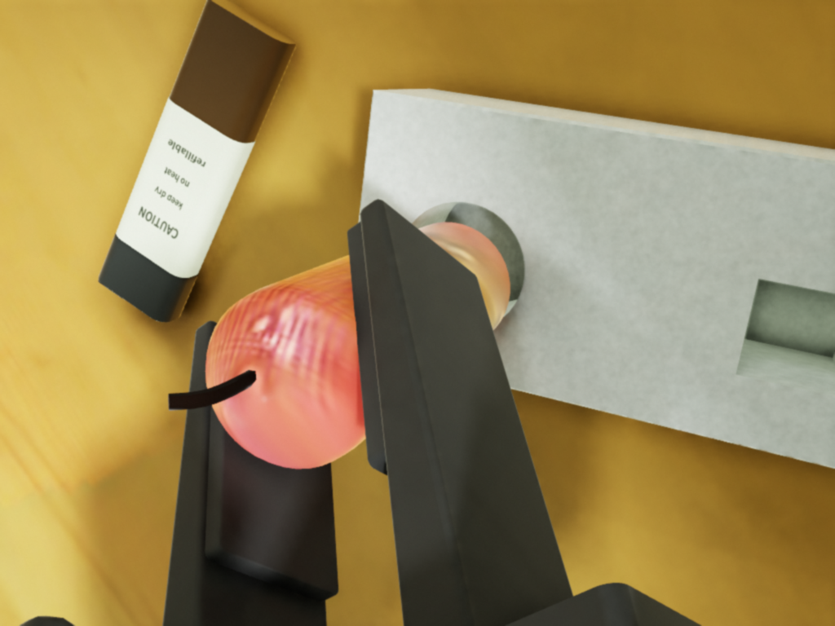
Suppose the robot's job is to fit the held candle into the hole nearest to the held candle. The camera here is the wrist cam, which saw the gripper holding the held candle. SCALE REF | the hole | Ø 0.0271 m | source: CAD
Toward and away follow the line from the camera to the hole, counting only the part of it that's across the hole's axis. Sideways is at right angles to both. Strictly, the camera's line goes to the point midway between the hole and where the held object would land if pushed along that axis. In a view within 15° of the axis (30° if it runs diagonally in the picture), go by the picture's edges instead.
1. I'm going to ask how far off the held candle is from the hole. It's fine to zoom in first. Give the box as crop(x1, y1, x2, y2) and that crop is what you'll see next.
crop(230, 130, 650, 550)
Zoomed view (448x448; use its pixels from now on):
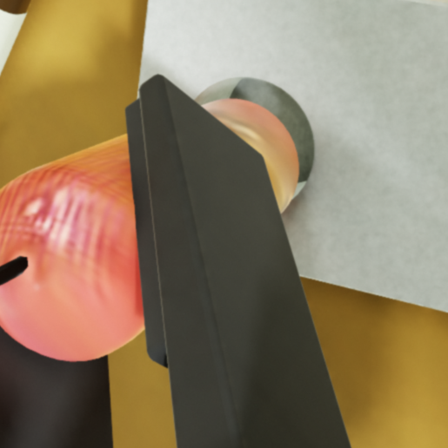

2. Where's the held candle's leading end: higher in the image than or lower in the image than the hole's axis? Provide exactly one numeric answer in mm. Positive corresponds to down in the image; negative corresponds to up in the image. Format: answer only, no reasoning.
+1.9

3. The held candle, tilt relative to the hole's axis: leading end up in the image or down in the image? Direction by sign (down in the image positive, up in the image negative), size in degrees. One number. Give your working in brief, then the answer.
Leading end at (235, 164)
50 mm back along its center line: (124, 226)
If it were straight, that would be at (128, 231)
The difference has a component of 6.5 px up in the image
At about 6.77 px/mm, that's 6.5 / 6.77 = 1.0 mm
Its tail end leans asin(1.0 / 50) = 1° that way, so its leading end points down in the image
Final answer: +1

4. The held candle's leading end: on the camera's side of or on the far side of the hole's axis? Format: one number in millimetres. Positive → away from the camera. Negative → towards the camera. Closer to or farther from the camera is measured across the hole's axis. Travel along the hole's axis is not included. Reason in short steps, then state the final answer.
Leading end at (235, 164), hole at (245, 146)
Gap along the axis ≈ 0.4 mm
Pushed straight in, it lands at (235, 164)
Its miss has a component of 17.7 px away from the camera
Scale that way ≈ 4.84 px/mm
Offset = 17.7 / 4.84 = 3.7 mm
Final answer: +3.7

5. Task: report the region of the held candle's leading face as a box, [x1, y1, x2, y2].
[172, 98, 300, 229]

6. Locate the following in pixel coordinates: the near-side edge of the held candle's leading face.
(290, 131)

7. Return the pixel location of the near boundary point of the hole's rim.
(303, 110)

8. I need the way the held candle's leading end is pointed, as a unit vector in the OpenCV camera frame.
[0.36, -0.21, 0.91]
